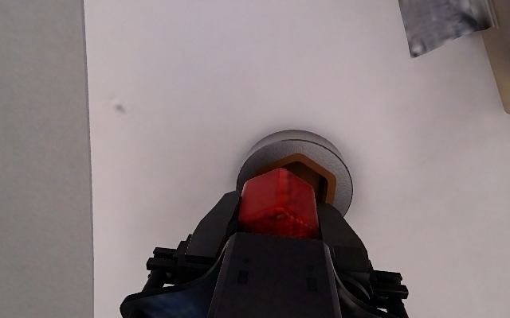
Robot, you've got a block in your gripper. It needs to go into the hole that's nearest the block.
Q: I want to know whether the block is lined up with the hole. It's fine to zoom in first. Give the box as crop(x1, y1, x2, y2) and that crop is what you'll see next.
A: crop(200, 150, 350, 300)
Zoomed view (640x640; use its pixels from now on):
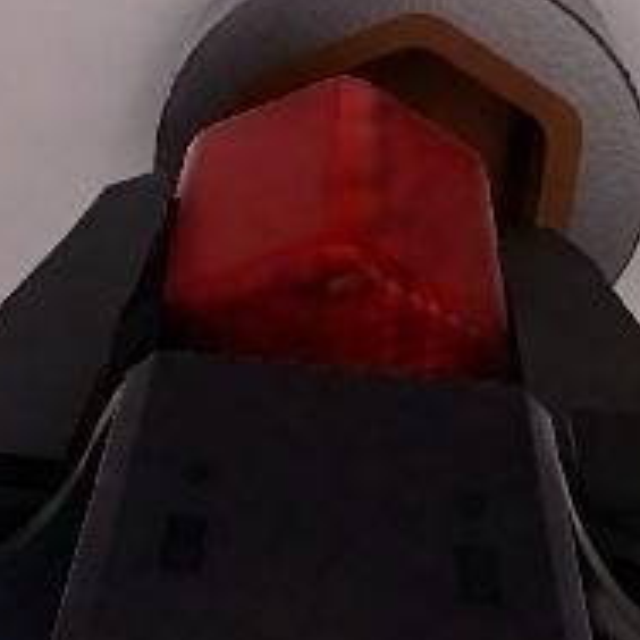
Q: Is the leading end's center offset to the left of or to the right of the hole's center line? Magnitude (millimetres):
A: 9.2 mm left
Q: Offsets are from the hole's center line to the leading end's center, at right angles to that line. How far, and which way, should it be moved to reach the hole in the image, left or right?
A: 9.2 mm right
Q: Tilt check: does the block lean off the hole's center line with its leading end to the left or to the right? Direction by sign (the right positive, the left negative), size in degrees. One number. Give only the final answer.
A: -0.4
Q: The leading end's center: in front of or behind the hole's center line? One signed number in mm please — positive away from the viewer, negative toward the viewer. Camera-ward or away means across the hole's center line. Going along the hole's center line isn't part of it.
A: -3.1
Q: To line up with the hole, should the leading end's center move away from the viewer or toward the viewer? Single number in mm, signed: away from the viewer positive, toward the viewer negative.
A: 3.1
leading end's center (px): [331, 214]
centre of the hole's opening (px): [397, 186]
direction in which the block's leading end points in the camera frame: [0.10, -0.40, 0.91]
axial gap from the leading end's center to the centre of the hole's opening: 13.6 mm
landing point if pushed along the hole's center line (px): [335, 165]
